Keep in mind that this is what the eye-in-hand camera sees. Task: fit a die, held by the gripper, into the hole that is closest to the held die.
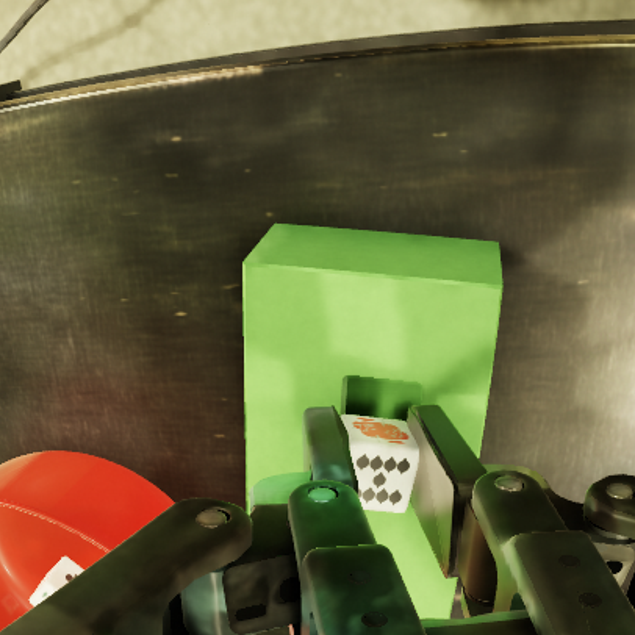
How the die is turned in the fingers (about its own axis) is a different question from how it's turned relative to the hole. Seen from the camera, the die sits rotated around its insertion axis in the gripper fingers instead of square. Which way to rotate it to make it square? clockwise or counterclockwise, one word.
counterclockwise
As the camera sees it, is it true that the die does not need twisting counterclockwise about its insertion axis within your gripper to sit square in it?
No
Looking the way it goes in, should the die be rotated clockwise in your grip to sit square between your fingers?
No
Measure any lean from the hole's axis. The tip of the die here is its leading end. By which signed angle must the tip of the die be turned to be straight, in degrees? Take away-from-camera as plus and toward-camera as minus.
-10.0°
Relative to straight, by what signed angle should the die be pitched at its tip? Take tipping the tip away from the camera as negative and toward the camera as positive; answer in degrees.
+10.0°
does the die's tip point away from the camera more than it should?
yes
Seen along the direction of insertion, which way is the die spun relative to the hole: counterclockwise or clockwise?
It's spun clockwise.
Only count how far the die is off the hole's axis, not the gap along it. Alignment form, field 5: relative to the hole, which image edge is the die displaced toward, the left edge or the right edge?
Left edge
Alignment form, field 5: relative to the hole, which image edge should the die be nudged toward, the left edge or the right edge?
Right edge
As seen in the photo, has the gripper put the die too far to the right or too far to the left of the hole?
It has put it too far to the left.
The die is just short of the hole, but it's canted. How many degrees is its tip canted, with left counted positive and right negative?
+15.3°
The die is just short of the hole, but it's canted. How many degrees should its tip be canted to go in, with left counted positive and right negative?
-15.3°
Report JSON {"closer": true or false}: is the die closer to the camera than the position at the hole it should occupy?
{"closer": false}
